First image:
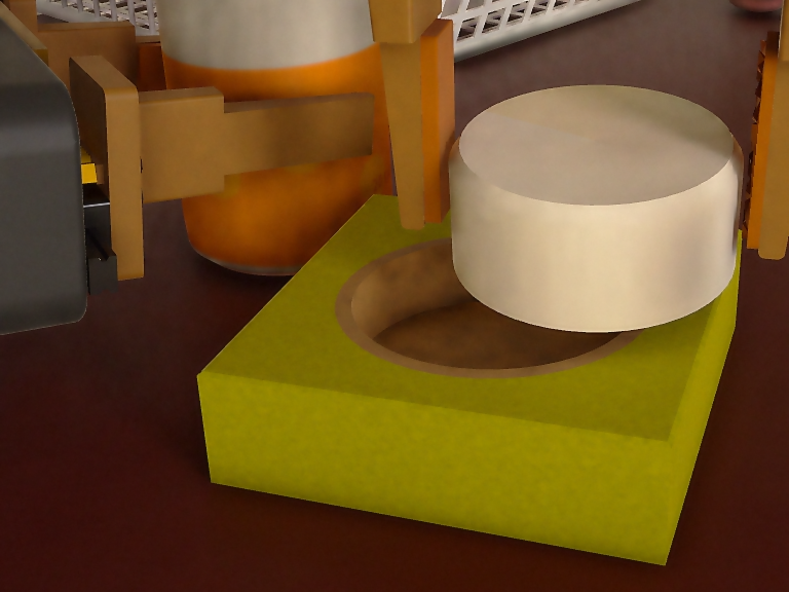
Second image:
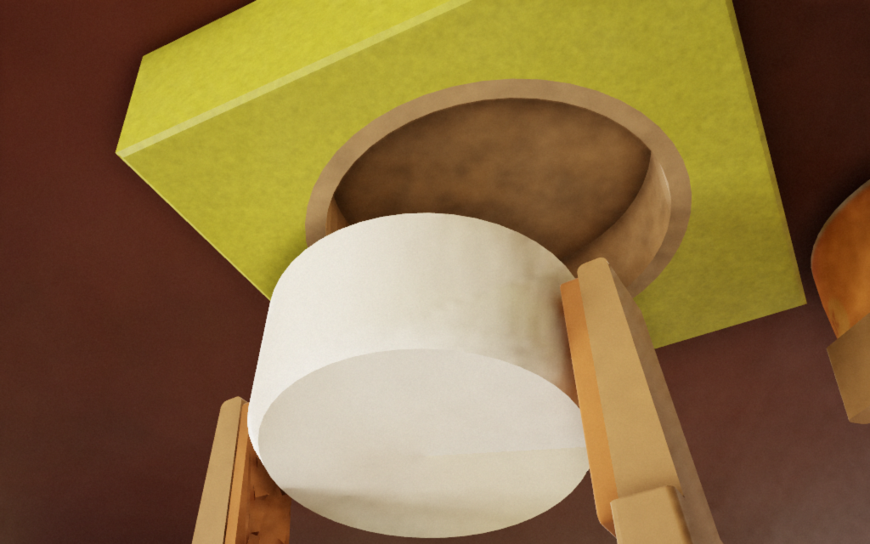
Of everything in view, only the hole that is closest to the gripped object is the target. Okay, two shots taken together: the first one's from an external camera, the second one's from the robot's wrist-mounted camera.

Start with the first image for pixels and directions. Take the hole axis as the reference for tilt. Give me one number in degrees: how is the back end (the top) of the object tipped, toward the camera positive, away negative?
+6°

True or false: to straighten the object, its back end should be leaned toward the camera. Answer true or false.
false

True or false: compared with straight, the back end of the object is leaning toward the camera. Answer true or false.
true

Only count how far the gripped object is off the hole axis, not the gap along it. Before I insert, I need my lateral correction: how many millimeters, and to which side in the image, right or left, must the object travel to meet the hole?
18.2 mm, left

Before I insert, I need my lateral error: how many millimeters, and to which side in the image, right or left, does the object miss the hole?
18.2 mm, right

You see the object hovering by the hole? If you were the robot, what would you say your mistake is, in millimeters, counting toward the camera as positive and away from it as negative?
-4.2 mm

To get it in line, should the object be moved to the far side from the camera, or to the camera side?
To the camera side, 4.2 mm.

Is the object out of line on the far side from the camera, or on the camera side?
On the far side from the camera, 4.2 mm.
